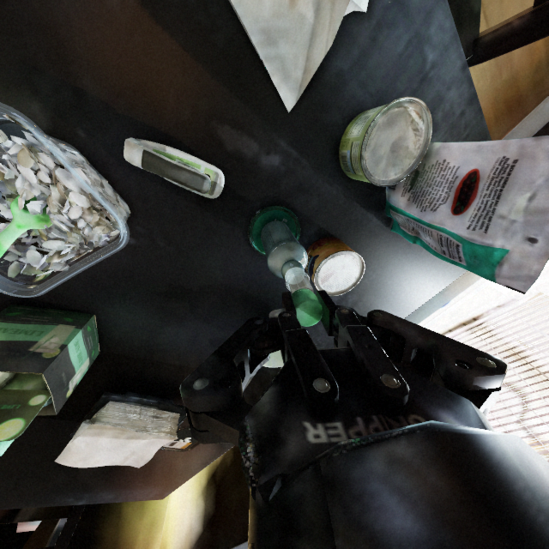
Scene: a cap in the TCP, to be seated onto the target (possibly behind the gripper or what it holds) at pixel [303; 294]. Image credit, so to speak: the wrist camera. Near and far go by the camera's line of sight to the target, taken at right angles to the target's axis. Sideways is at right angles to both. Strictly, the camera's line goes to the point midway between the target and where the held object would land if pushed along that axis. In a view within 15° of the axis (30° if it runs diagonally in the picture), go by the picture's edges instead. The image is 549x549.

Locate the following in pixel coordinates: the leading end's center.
[302, 301]
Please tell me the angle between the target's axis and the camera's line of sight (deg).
43
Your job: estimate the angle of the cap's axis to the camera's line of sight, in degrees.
28
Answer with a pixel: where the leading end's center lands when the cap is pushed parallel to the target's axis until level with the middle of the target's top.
[300, 295]
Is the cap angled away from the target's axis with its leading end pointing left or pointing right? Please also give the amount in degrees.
0 degrees
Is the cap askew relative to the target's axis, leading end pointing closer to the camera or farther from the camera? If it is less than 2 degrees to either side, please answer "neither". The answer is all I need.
farther
